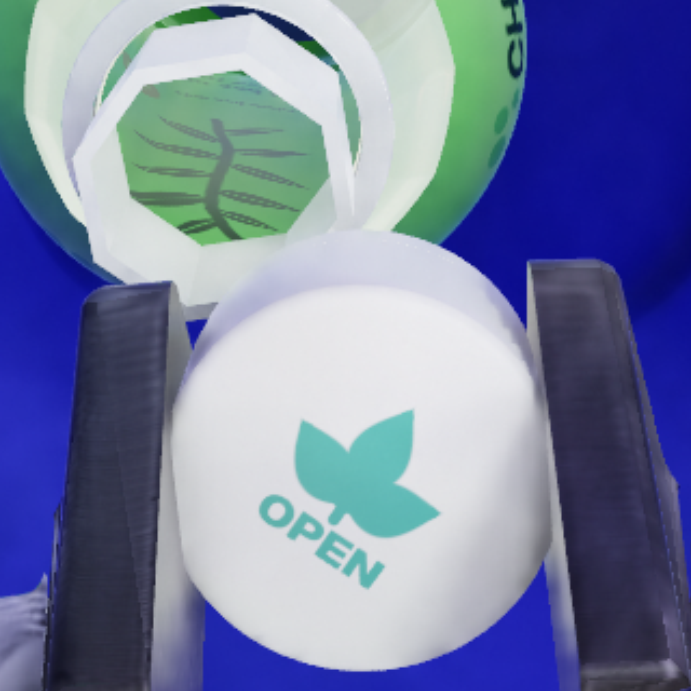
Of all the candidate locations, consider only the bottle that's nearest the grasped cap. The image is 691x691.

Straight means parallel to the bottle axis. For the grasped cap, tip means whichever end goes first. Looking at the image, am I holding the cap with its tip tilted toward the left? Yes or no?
No
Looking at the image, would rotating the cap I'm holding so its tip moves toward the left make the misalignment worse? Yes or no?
No
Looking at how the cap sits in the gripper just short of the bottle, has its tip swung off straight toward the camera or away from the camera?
Its tip has swung 7° away from the camera.
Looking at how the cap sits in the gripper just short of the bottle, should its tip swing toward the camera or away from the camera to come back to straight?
Its tip should swing 7° toward the camera.
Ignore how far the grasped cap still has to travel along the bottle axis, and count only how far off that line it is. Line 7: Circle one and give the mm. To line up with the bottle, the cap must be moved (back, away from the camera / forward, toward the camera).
Forward, toward the camera, 14.9 mm
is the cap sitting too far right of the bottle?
yes
